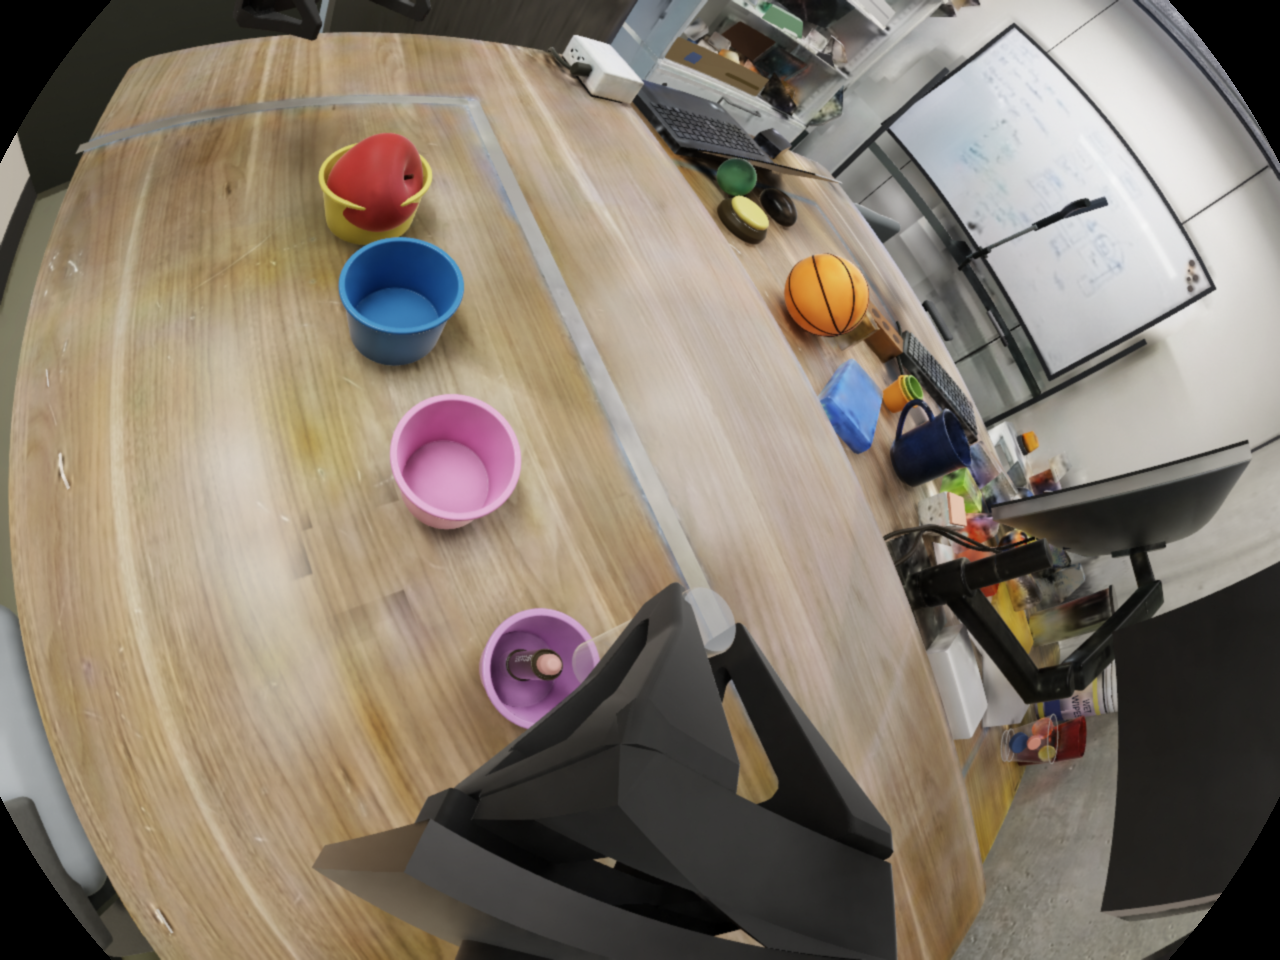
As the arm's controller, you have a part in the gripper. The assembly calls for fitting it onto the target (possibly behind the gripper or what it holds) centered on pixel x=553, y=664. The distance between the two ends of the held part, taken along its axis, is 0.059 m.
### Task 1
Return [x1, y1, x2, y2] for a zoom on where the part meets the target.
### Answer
[490, 590, 640, 740]
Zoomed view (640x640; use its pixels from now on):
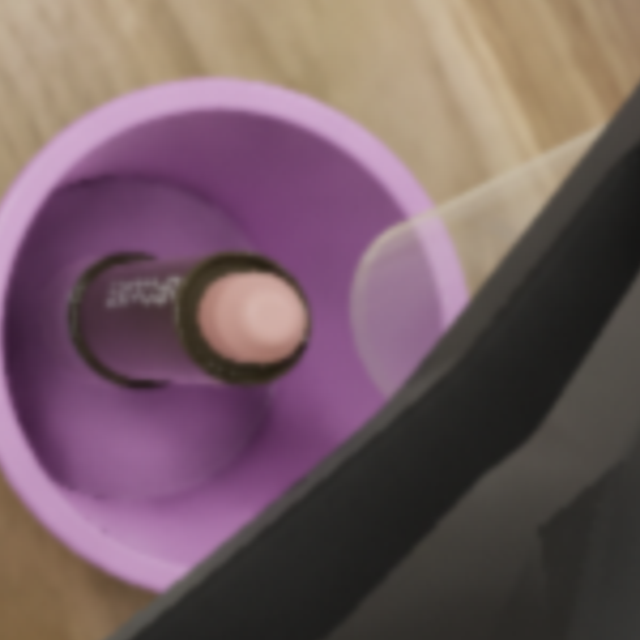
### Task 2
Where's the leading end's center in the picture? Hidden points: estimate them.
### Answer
[458, 327]
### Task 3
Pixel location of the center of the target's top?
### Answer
[272, 317]
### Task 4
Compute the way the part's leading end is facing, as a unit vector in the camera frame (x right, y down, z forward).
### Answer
[-0.57, 0.48, 0.66]
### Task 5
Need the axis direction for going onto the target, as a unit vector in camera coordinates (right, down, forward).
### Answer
[-0.49, 0.34, 0.80]
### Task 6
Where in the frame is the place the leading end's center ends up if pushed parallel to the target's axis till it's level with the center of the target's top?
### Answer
[247, 329]
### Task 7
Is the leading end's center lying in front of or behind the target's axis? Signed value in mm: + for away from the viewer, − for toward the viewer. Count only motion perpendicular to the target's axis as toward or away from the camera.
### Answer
-3
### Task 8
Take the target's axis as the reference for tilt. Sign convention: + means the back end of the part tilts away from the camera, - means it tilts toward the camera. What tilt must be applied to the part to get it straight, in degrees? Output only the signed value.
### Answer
-7
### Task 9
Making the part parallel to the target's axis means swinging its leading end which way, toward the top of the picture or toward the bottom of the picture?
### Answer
up
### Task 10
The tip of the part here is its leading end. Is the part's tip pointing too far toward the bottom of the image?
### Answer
Yes
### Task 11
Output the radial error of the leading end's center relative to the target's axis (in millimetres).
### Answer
3 mm
